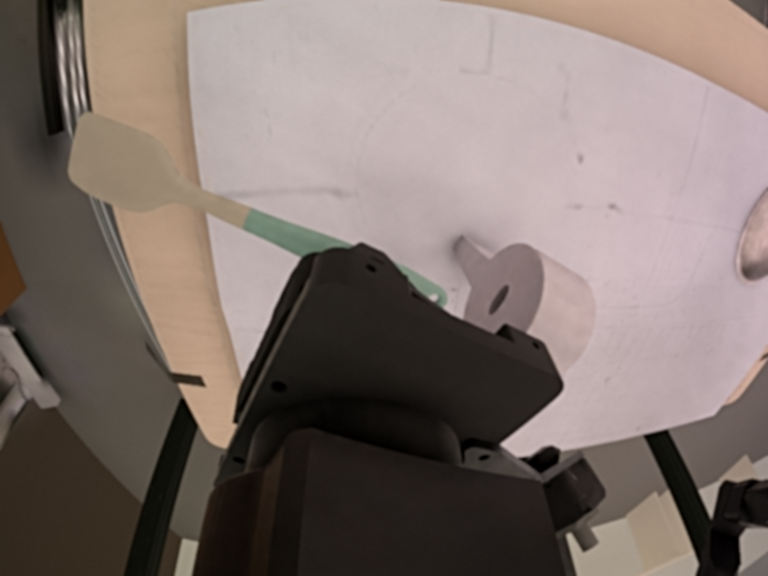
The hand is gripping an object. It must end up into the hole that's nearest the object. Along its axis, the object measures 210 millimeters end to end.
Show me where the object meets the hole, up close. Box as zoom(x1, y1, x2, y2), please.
zoom(420, 250, 550, 380)
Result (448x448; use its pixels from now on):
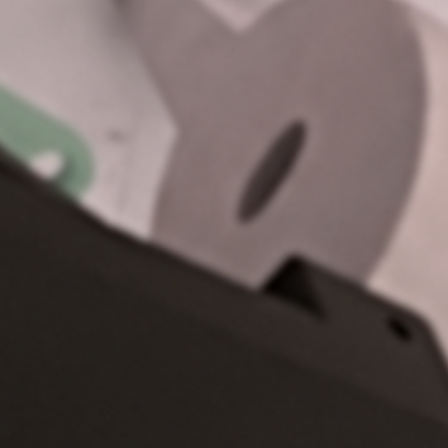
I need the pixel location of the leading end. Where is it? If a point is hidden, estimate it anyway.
[89, 185]
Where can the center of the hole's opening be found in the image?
[271, 172]
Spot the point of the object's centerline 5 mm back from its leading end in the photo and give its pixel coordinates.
[62, 173]
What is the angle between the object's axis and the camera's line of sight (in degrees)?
64
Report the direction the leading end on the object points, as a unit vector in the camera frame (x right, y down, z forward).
[0.88, 0.37, 0.29]
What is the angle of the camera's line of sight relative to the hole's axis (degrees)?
56
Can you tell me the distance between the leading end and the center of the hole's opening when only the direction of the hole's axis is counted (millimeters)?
29.3
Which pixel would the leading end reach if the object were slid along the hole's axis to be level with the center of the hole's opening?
[240, 248]
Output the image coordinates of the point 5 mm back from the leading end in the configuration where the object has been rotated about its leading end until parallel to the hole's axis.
[62, 174]
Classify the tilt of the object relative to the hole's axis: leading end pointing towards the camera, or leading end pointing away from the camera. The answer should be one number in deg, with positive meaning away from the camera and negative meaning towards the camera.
0
